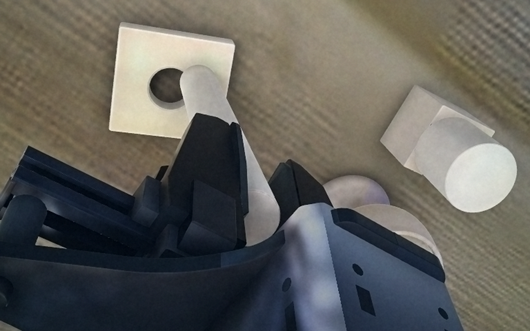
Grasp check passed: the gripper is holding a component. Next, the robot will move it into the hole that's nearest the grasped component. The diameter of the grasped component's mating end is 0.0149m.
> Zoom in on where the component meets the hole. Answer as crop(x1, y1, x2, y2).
crop(110, 0, 270, 160)
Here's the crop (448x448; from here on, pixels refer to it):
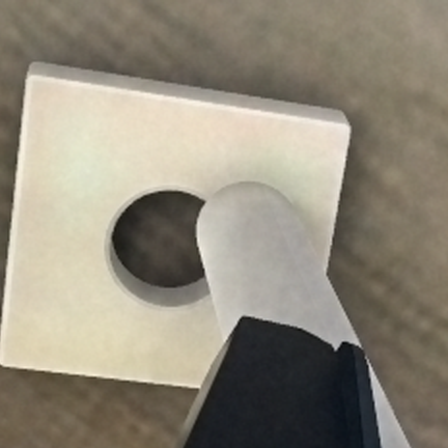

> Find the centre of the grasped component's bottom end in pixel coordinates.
x=248, y=231

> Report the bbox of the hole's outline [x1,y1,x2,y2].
[110, 191, 230, 306]

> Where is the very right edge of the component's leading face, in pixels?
x=299, y=223

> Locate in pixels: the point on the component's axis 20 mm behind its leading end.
x=260, y=271

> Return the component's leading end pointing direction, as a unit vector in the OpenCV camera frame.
[-0.18, -0.39, 0.90]

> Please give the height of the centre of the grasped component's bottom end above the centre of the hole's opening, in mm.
1.0

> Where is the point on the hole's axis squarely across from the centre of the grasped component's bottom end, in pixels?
x=171, y=251

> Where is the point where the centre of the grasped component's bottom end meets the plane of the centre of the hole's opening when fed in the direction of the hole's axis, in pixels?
x=247, y=229

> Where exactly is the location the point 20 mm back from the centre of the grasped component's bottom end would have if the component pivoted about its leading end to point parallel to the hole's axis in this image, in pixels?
x=258, y=273

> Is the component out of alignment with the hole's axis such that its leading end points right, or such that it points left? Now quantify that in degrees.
1 degree left

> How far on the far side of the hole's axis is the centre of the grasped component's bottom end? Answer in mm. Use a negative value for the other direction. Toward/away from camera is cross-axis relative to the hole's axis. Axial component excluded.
-1.3

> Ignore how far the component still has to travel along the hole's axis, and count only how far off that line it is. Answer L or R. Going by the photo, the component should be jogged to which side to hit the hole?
L

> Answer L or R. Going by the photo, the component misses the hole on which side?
R

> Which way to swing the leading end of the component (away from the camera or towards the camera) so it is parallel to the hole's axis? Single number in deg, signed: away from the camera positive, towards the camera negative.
-1

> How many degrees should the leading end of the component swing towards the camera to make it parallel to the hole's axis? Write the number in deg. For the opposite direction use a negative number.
+1

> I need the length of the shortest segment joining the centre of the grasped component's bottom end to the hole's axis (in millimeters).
11.4
